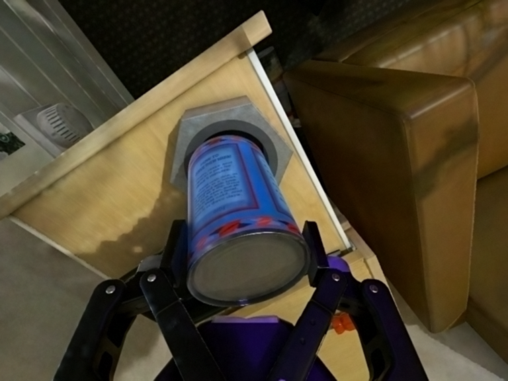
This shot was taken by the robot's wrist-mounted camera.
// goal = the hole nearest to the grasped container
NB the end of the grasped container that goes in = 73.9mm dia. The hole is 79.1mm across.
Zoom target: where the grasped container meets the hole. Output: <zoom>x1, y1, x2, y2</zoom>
<zoom>110, 60, 380, 330</zoom>
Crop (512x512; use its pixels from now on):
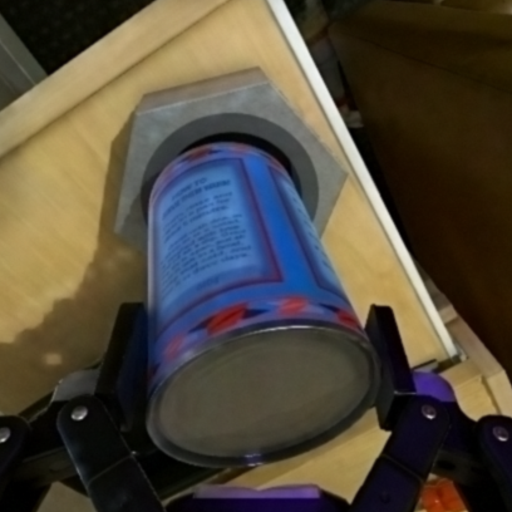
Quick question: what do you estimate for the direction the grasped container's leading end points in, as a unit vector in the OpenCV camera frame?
[-0.21, -0.62, 0.76]
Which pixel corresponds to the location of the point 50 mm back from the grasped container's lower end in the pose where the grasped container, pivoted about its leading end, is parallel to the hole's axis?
[231, 261]
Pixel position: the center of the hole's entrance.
[232, 202]
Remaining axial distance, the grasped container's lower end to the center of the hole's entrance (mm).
21 mm
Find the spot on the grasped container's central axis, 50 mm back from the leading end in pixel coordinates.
[239, 274]
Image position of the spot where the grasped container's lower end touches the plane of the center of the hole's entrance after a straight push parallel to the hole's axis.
[221, 191]
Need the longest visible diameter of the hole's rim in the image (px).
143 px
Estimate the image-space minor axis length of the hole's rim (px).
129 px
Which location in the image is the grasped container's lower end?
[224, 209]
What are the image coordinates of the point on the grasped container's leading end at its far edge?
[232, 262]
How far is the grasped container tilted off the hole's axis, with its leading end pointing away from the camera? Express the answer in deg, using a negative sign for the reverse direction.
-8.4
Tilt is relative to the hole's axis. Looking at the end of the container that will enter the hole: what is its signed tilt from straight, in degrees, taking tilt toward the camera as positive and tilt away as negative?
8.4°
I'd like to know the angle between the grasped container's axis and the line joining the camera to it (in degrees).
34.4°
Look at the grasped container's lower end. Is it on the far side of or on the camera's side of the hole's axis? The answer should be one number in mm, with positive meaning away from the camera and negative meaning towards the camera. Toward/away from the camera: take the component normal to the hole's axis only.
-7
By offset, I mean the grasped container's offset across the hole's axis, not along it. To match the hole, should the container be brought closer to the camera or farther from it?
Farther
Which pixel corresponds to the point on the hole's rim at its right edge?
[301, 192]
